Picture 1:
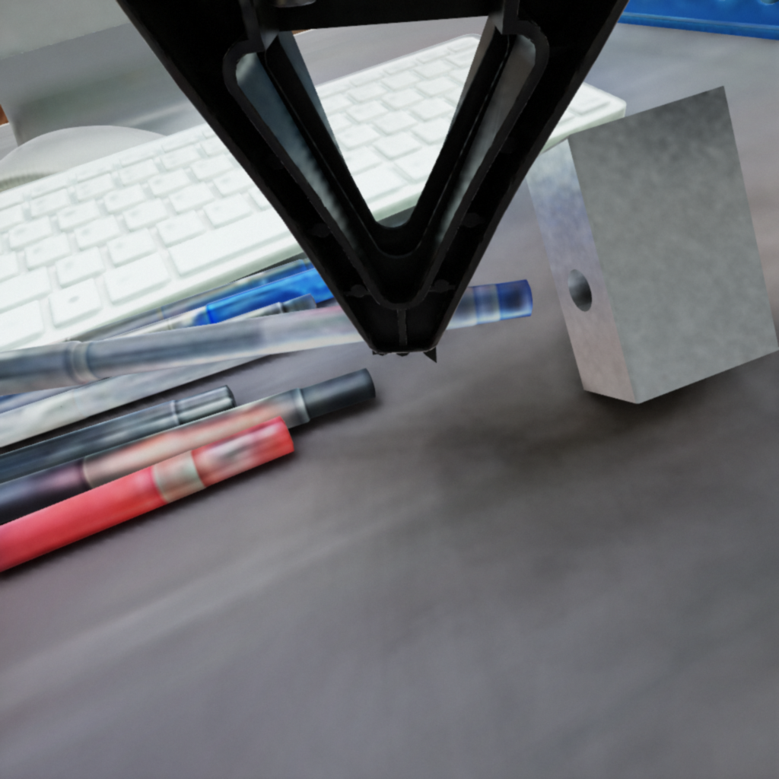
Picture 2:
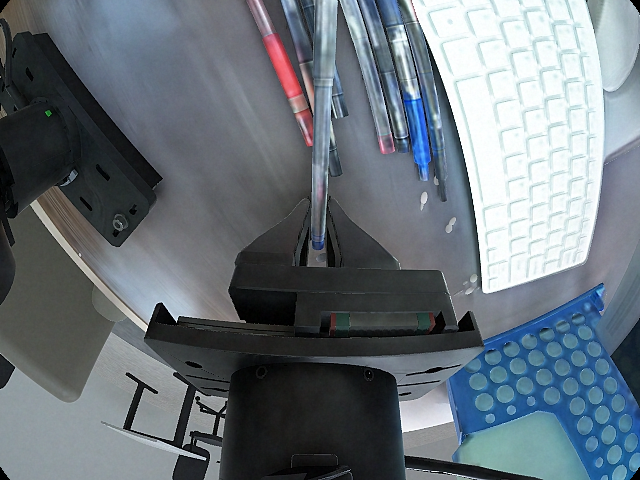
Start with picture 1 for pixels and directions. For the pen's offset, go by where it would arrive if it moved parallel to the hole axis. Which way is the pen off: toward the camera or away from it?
Toward the camera, 1.7 mm.
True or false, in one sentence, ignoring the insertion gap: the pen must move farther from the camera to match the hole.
True, it must move farther from the camera.
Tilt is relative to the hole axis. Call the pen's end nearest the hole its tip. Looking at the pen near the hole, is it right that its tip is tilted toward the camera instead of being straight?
Yes
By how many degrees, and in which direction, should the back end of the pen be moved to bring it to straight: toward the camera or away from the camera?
14°, toward the camera
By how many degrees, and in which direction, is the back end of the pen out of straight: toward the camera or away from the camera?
14°, away from the camera
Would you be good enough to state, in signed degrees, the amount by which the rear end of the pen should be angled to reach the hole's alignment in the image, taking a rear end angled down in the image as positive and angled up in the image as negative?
+11°
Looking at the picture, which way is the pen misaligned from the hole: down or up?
Up
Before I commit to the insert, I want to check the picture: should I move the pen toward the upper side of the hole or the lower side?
Move it toward the lower side in the picture.
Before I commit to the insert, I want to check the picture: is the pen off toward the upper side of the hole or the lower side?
It's off toward the upper side in the picture.
